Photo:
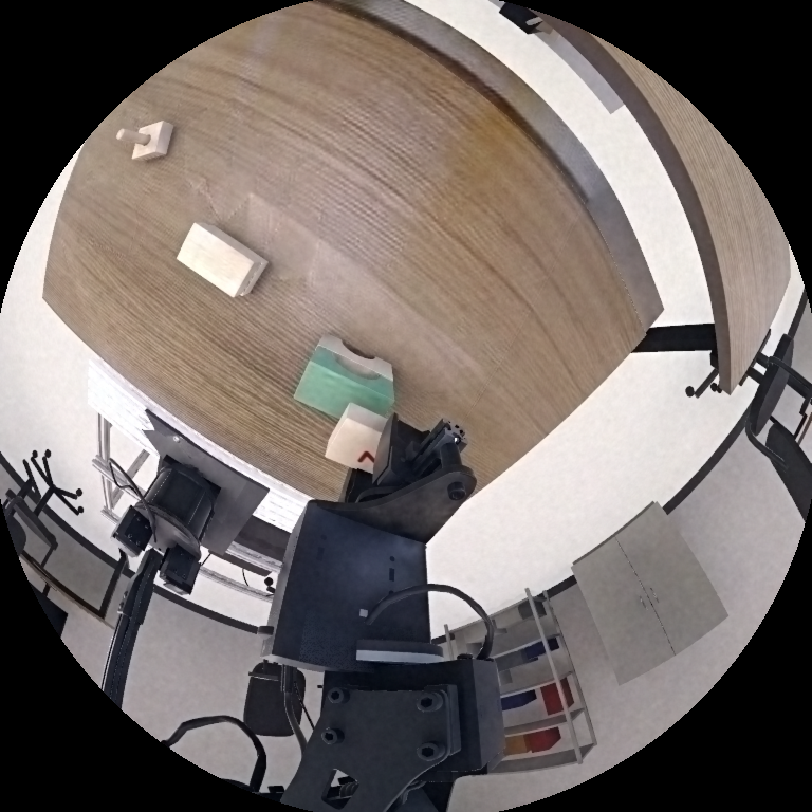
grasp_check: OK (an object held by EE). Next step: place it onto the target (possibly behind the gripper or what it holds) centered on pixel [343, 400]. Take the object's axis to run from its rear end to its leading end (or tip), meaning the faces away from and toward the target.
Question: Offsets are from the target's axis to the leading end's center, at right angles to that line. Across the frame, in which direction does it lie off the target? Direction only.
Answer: right
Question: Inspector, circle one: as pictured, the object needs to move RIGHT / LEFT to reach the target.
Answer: Left
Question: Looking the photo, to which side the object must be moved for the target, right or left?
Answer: Left
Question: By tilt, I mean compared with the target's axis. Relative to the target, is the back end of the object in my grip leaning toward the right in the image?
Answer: No
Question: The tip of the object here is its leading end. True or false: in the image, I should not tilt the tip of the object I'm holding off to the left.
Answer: False
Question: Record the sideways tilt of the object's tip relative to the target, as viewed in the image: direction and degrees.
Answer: Right, 3°
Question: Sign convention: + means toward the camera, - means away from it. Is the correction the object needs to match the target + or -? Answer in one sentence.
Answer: The correction is +.
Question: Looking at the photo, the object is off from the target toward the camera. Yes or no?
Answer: No
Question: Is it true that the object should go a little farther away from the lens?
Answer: No
